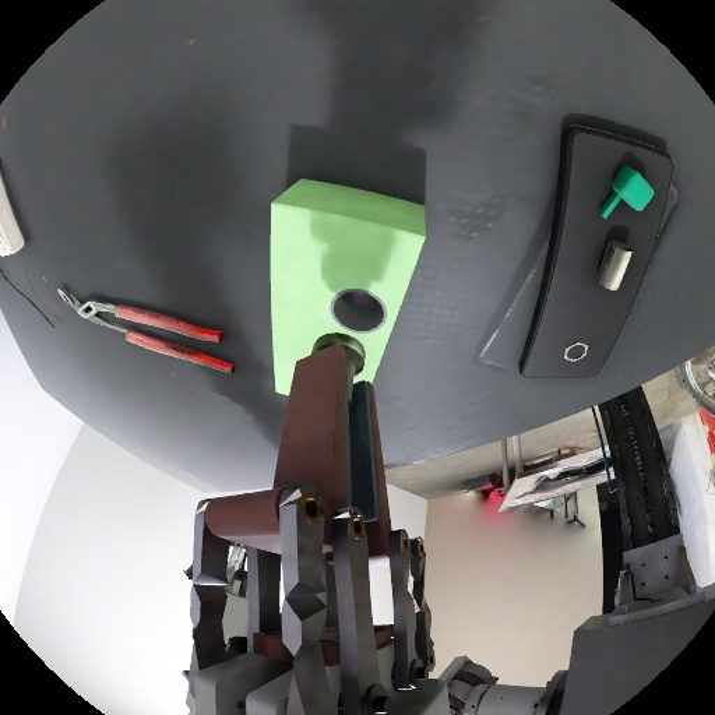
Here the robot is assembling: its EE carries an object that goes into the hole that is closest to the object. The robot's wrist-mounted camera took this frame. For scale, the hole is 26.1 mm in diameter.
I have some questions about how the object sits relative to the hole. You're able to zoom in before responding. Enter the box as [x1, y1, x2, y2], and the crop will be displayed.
[250, 230, 400, 380]
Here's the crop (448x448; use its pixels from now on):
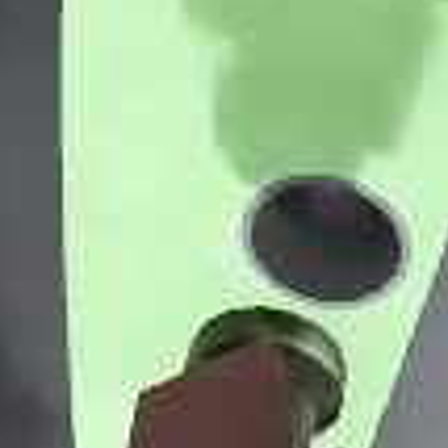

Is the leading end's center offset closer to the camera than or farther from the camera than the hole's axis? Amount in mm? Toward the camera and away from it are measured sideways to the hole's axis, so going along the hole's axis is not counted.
farther, 1.7 mm

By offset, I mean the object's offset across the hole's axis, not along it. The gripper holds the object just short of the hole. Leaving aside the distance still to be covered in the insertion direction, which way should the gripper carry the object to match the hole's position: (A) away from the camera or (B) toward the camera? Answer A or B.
B
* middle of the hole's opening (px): (325, 245)
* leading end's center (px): (266, 364)
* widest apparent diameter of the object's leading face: 158 px
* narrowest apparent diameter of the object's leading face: 107 px
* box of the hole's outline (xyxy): [249, 182, 402, 302]
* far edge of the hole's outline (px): (309, 298)
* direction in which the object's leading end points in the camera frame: [0.08, -0.74, 0.67]
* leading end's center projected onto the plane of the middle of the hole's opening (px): (302, 246)
